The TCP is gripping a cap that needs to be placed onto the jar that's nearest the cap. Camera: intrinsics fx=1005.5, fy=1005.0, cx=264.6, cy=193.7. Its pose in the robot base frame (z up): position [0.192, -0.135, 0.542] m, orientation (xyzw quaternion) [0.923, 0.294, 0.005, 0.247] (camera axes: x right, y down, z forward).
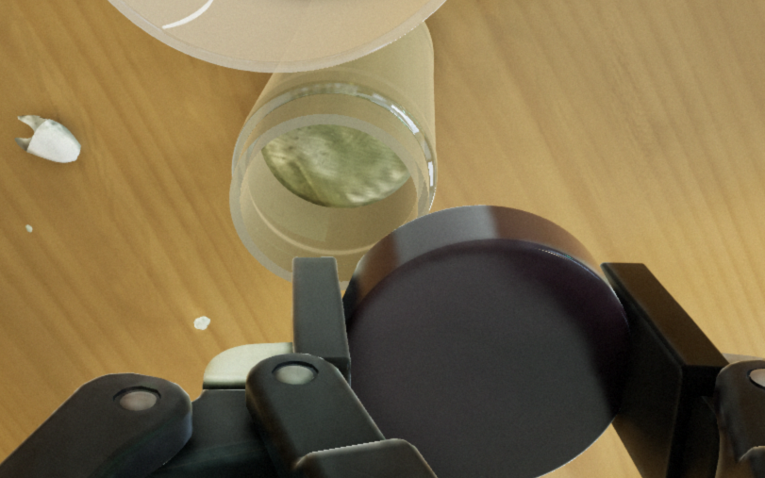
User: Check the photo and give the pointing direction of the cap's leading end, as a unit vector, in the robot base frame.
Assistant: [-0.07, -0.11, -0.99]
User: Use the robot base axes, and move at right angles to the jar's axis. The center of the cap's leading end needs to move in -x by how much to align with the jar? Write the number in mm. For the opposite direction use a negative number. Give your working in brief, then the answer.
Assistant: Move right ≈ -25.5 mm, along [0.83, 0.56, 0.00]
Move away from the camera ≈ -1.8 mm, along [0.56, -0.83, 0.00]
x: -25.5 × 0.83 + -1.8 × 0.56 = -22.2 mm
=> 22.2
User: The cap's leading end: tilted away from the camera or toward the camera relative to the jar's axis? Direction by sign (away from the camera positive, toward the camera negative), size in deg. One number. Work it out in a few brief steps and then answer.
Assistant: Leading end at (470, 330)
10 mm back along its center line: (481, 366)
If it were straight, that would be at (473, 369)
The difference has a component of 3.1 px toward the camera
At about 5.43 px/mm, that's 3.1 / 5.43 = 0.6 mm
Its rear end leans asin(0.6 / 10) = 3° that way, so its leading end points away from the camera
=> 3
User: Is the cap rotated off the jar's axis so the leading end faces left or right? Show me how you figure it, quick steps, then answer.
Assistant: Leading end at (470, 330)
10 mm back along its center line: (481, 366)
If it were straight, that would be at (473, 369)
The difference has a component of 8.0 px right
At about 6.83 px/mm, that's 8.0 / 6.83 = 1.2 mm
Its rear end leans asin(1.2 / 10) = 7° that way, so its leading end points left
=> Left
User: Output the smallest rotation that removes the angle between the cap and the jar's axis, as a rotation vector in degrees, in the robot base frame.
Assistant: [6, -4, 0]
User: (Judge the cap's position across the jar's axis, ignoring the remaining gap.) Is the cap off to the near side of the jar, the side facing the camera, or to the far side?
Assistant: far
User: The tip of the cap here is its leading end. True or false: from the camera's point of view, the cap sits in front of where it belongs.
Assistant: False
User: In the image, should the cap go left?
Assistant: Yes
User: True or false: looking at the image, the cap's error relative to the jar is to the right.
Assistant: True
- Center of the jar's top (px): (328, 206)
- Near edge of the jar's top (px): (329, 112)
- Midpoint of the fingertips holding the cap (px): (463, 311)
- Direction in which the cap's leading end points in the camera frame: [0.02, -0.41, 0.91]
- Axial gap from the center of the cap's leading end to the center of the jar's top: 35.9 mm
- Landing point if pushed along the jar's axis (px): (462, 220)
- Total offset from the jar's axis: 25.6 mm
